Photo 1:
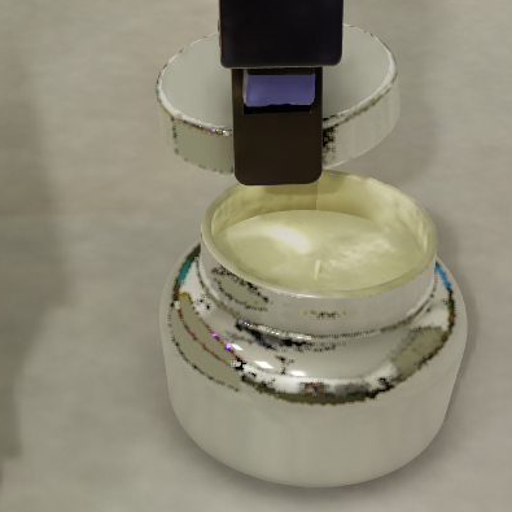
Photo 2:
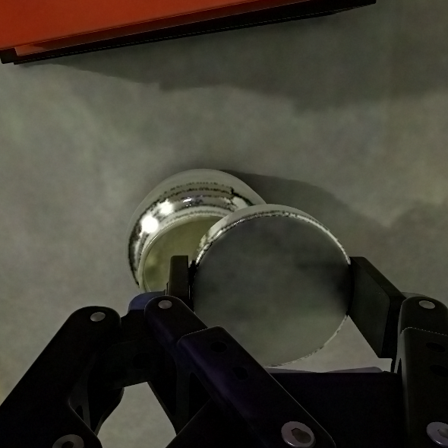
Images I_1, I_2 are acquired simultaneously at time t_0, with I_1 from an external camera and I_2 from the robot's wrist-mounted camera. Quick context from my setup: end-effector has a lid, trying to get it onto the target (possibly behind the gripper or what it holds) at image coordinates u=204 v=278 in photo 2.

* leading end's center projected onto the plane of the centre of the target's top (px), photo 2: [258, 258]

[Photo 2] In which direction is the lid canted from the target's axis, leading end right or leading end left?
left

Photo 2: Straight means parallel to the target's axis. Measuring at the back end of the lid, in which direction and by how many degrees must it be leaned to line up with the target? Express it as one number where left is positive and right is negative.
+2°

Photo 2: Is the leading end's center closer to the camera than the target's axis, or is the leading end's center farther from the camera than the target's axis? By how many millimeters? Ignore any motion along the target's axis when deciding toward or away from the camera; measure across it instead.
closer, 5.1 mm

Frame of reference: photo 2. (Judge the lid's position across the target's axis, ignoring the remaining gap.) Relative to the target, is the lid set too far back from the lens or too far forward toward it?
Too far forward toward the lens, 5.1 mm.
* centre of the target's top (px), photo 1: [319, 227]
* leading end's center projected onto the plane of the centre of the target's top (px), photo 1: [276, 178]
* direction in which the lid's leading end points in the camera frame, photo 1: [0.12, 0.86, 0.50]
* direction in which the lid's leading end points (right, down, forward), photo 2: [-0.02, -0.24, 0.97]
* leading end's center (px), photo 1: [279, 115]
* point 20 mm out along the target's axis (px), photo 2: [206, 302]
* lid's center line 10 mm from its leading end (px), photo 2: [270, 290]

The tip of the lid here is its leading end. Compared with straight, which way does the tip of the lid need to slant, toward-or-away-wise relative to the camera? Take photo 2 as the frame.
Toward the camera

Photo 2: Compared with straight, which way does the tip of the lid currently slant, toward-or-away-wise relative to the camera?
Away from the camera
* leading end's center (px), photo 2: [265, 280]

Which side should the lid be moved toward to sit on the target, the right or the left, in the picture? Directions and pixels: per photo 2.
left

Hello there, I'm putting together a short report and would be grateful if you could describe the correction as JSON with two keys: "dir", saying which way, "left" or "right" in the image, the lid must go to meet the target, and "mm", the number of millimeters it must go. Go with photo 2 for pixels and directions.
{"dir": "left", "mm": 25.4}

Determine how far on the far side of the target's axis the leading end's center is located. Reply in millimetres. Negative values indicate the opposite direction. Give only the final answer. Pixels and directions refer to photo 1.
+22.8

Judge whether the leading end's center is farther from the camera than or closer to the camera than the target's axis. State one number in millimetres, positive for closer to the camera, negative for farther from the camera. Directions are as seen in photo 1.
-22.8

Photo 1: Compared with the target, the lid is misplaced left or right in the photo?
Left
